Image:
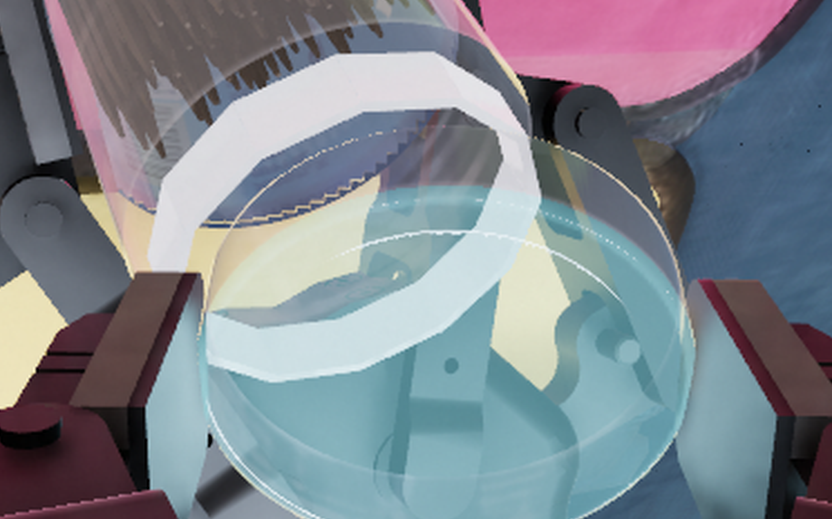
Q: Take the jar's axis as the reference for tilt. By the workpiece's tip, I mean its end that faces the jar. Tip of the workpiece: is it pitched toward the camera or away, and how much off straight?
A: Away, 16.8°
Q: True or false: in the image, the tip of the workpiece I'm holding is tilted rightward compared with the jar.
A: True
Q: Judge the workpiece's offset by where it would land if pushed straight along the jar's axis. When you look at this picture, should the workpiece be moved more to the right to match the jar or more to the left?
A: left
